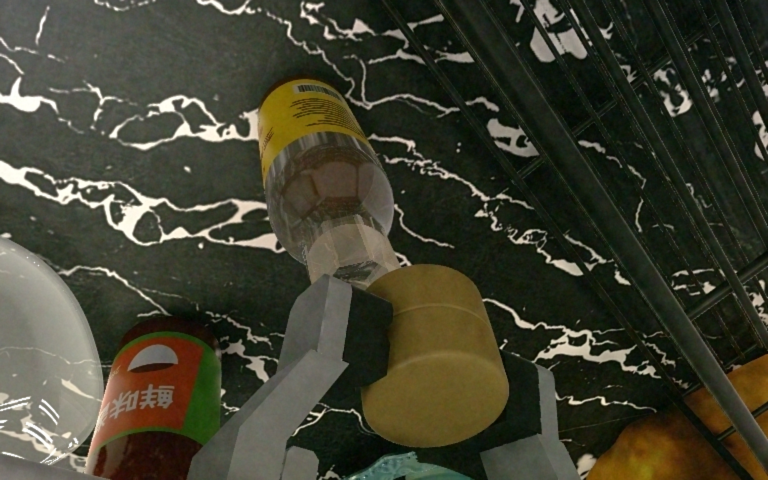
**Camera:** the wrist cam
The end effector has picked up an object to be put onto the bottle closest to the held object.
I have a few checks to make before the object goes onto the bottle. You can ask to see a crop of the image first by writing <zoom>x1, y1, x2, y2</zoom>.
<zoom>210, 110, 550, 450</zoom>
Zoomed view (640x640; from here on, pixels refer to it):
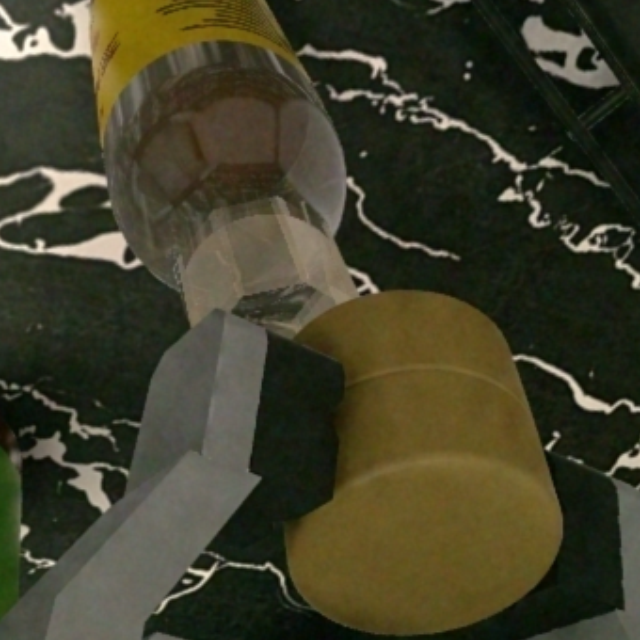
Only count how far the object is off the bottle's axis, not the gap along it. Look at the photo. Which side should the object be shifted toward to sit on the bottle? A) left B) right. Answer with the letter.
A
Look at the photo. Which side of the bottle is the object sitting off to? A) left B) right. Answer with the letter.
B
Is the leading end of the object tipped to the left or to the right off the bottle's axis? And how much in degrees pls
8 degrees right
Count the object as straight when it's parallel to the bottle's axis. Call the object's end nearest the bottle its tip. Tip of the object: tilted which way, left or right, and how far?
8° to the right
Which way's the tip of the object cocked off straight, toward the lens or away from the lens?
Toward
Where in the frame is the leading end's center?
(391, 381)
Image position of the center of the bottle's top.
(284, 352)
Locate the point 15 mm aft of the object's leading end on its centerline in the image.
(410, 474)
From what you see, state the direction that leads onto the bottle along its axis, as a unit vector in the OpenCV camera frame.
[-0.20, -0.46, 0.86]
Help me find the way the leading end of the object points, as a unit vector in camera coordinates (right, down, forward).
[-0.10, -0.60, 0.79]
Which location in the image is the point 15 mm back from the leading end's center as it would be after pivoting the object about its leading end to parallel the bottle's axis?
(425, 457)
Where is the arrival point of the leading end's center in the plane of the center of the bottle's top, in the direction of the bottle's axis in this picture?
(365, 322)
